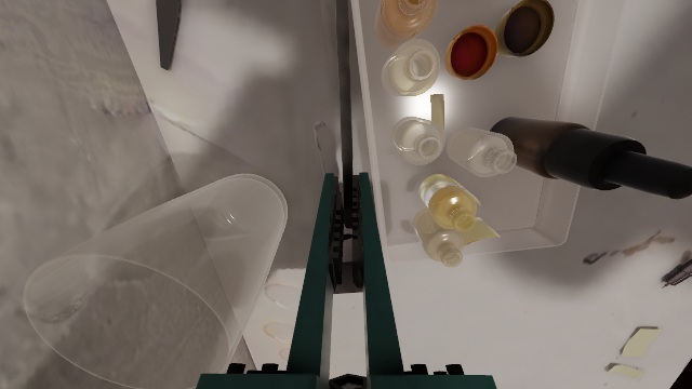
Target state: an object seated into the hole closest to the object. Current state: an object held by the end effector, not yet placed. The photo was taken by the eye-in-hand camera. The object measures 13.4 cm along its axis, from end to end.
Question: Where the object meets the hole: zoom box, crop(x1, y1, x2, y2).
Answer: crop(290, 190, 400, 300)
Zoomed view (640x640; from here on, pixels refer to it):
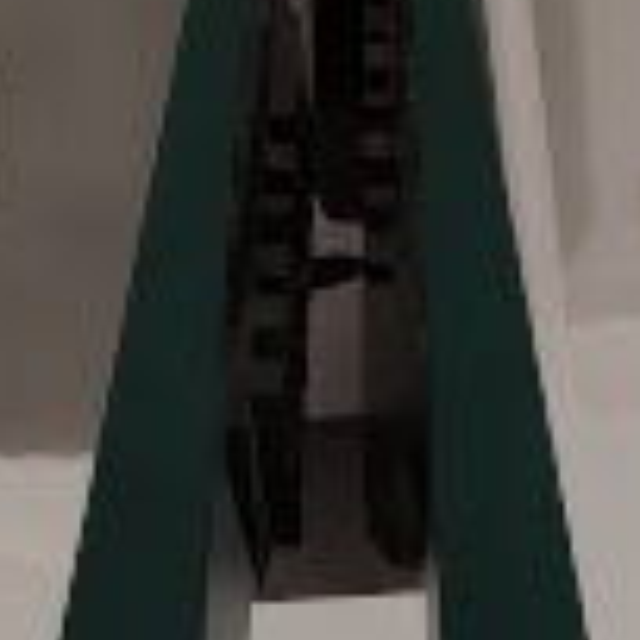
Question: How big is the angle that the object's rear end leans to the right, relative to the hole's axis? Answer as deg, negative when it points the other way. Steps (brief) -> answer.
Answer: Leading end at (348, 221)
20 mm back along its center line: (341, 32)
If it were straight, that would be at (316, 35)
The difference has a component of 25.5 px to the right
At about 10.89 px/mm, that's 25.5 / 10.89 = 2.3 mm
Its rear end leans asin(2.3 / 20) = 7° that way, so its leading end points to the left
=> 7
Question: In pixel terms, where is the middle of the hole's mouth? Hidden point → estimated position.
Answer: (316, 272)
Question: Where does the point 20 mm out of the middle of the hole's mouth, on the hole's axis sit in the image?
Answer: (284, 96)
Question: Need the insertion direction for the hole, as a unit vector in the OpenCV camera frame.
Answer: [0.15, 0.91, 0.38]
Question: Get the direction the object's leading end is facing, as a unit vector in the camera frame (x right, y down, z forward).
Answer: [0.04, 0.92, 0.38]
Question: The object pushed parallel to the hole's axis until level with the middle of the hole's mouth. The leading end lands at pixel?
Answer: (358, 279)
